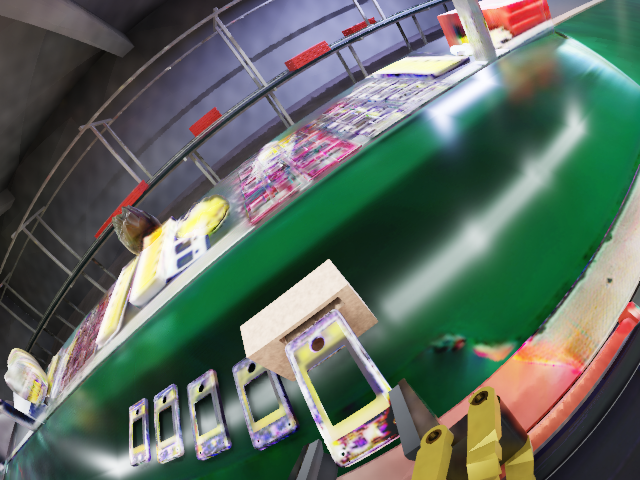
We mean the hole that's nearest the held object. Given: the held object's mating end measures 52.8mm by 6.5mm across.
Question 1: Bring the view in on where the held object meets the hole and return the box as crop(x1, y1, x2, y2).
crop(200, 220, 440, 460)
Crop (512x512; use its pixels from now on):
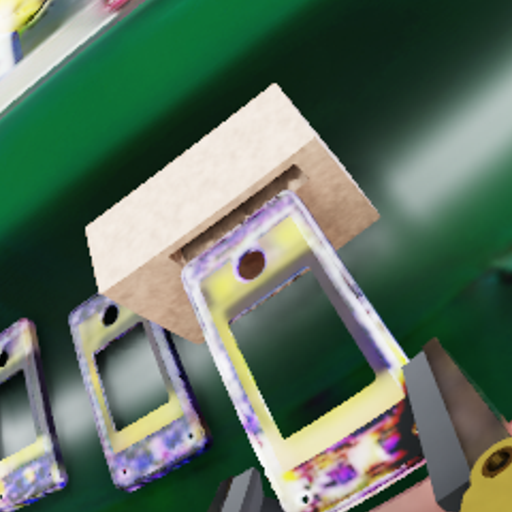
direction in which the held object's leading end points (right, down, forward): [-0.37, -0.48, 0.80]
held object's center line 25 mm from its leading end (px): [262, 283]
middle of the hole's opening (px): [238, 219]

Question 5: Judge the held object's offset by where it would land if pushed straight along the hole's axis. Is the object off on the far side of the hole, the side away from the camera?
Yes
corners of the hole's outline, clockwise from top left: [167, 256], [294, 163], [309, 179], [186, 269]

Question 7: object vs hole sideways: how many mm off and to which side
2.8 mm, left

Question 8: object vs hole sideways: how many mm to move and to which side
2.8 mm, right

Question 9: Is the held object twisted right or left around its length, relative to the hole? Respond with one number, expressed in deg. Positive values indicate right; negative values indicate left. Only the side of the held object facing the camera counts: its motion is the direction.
-2

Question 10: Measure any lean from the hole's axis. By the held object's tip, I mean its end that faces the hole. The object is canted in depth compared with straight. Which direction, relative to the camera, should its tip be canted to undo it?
Away from the camera

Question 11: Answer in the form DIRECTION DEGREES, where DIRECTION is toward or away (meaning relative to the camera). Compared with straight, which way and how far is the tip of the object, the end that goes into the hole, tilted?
toward 2
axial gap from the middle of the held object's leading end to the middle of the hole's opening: 2.9 mm
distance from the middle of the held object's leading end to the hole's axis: 4.0 mm
